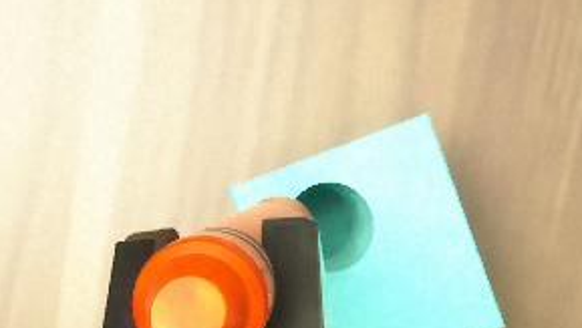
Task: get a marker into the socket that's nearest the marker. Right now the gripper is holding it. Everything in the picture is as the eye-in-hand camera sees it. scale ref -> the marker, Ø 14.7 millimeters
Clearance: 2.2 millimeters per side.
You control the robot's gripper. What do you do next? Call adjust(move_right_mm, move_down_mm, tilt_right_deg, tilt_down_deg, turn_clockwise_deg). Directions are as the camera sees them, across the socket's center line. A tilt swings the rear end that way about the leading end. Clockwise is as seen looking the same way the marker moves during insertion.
adjust(10.6, -0.4, 8, -2, 0)
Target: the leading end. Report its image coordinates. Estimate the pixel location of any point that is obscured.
(280, 230)
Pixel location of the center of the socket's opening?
(329, 227)
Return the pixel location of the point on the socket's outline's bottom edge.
(329, 272)
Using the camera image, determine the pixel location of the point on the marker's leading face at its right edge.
(315, 230)
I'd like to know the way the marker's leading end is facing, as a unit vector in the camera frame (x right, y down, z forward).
[0.05, -0.12, 0.99]
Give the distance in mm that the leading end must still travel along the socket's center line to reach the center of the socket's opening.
Unclear when looking along the axis: about 0 to 14 mm. A look from the side would settle it.
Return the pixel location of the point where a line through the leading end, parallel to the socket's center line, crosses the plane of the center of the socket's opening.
(279, 229)
